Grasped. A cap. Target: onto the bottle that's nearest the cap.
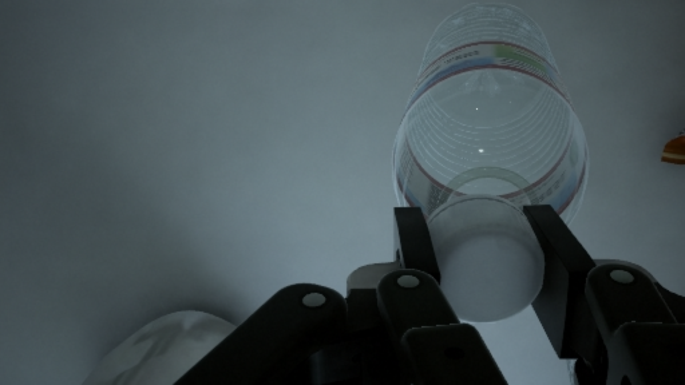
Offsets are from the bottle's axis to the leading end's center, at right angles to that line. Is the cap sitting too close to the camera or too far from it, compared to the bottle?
Too close
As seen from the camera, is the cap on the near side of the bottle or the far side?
near
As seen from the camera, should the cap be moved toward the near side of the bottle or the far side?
far
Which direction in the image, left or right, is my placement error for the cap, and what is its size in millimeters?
Left, 3.5 mm
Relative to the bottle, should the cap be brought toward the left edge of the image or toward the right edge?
It should be brought toward the right edge.
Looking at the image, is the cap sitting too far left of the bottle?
Yes
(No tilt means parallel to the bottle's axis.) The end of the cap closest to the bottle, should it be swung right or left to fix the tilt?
It should be swung right.
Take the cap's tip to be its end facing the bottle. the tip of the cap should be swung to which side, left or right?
right
